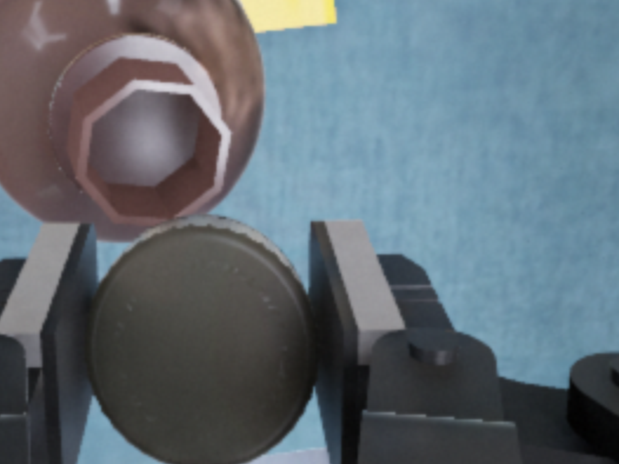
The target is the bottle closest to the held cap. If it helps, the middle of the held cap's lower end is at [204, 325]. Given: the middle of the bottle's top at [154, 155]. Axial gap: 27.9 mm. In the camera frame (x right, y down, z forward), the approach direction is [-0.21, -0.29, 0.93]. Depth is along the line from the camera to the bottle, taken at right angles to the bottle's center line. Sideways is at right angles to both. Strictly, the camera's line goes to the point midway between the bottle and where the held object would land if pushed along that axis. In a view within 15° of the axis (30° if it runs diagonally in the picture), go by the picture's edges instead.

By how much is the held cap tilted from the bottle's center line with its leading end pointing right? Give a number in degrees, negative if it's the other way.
4
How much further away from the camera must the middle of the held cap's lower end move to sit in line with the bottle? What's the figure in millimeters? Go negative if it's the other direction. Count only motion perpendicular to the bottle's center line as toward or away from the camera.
-15
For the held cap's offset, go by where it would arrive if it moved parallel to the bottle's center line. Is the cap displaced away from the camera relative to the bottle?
Yes
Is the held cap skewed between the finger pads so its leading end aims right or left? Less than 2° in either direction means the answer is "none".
none
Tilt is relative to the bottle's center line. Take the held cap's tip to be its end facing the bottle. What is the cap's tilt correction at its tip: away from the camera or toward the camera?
The tip needs 22° toward the camera.
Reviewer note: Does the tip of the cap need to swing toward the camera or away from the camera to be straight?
The tip needs to swing 22° toward the camera.
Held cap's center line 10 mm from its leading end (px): [202, 337]
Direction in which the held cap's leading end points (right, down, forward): [0.03, 0.01, 1.00]
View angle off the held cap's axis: 9°
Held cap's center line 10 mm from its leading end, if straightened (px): [221, 358]
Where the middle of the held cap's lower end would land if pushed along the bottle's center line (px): [166, 249]
